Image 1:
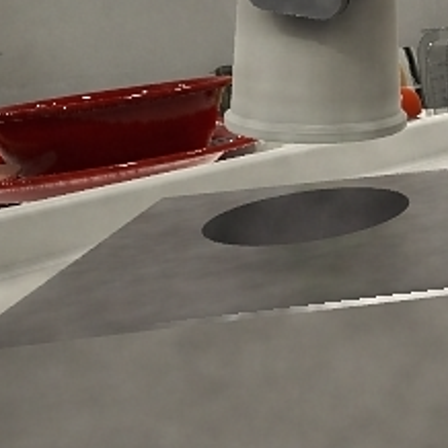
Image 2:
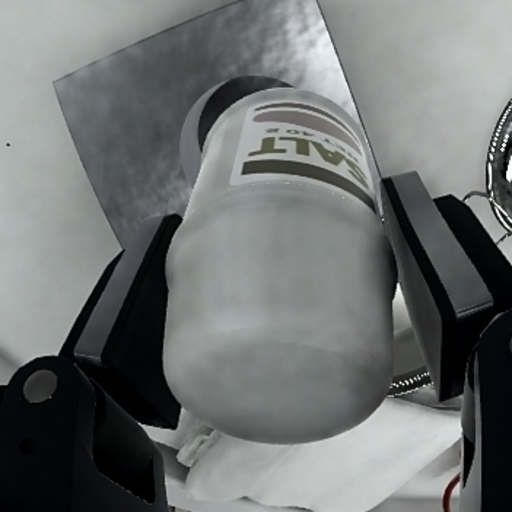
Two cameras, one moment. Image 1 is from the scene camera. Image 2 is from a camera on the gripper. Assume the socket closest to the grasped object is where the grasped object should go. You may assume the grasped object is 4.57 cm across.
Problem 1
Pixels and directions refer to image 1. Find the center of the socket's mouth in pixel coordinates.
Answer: (309, 212)
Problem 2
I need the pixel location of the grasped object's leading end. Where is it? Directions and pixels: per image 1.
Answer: (318, 123)
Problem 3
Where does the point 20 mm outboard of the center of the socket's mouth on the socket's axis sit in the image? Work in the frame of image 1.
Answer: (300, 133)
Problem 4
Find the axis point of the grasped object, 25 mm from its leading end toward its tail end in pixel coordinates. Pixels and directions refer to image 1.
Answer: (319, 26)
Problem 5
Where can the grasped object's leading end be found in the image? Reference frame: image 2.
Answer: (285, 170)
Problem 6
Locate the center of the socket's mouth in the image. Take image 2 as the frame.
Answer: (254, 152)
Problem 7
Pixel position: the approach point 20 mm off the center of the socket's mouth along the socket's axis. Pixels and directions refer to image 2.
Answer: (248, 170)
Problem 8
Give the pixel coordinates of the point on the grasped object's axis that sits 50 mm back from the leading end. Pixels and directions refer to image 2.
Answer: (277, 298)
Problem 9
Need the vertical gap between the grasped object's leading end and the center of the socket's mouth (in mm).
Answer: 20.7 mm
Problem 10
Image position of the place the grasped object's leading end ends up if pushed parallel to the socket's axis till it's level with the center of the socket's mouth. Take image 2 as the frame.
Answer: (286, 152)
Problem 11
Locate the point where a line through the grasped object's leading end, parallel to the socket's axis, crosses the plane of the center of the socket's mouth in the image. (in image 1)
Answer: (326, 201)
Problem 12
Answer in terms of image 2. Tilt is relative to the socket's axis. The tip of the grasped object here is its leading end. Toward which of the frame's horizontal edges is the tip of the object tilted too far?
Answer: Toward the top edge
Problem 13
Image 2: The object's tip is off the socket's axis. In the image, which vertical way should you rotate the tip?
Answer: Down
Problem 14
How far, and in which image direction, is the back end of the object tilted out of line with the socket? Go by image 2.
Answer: 2° to the left
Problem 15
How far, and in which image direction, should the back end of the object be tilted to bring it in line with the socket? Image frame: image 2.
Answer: 2° to the right
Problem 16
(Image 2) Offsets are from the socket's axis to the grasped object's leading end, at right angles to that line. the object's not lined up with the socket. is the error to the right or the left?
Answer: to the right
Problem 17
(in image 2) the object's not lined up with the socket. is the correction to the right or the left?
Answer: to the left
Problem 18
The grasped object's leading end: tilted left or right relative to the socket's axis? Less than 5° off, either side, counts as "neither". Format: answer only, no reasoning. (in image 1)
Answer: Left
